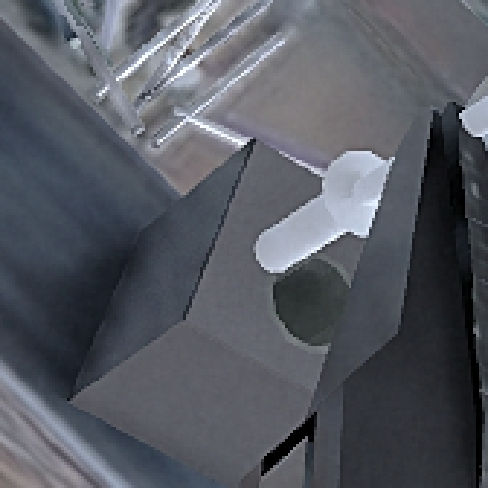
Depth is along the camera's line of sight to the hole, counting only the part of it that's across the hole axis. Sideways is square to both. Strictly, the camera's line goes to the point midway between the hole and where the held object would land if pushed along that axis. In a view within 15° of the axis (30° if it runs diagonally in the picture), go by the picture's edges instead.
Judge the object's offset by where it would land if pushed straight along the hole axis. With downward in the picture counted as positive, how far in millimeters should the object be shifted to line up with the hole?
+7 mm
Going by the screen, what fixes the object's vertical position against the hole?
Bring it lower
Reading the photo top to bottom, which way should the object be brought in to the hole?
Toward the bottom
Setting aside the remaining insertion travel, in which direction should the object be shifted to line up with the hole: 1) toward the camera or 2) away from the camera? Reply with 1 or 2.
2
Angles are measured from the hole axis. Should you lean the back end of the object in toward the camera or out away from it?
away
